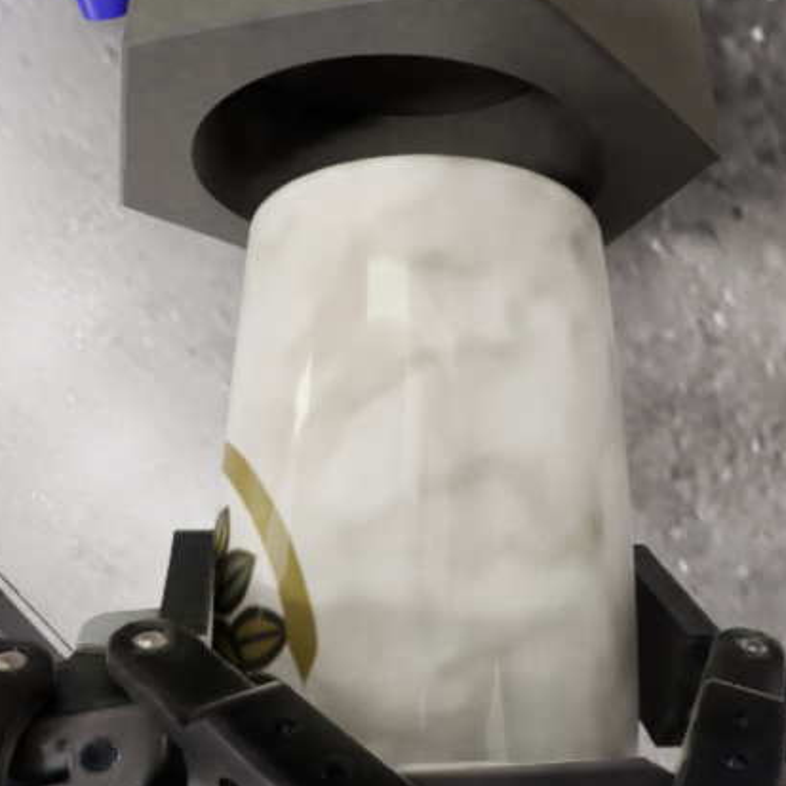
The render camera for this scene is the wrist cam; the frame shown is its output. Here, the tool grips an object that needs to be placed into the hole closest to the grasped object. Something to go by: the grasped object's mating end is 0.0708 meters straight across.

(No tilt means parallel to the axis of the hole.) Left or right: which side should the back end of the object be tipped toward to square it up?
Left

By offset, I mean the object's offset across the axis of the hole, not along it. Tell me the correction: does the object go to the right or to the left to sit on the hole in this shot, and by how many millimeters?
To the left, 5.0 millimeters

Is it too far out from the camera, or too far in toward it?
Too far out from the camera, 7.4 mm.

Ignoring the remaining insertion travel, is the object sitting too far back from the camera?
Yes.

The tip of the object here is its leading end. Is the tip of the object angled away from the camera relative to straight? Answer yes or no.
no

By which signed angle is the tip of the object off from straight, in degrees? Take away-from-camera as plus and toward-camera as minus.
-3°

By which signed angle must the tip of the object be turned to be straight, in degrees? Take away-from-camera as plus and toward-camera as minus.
+3°
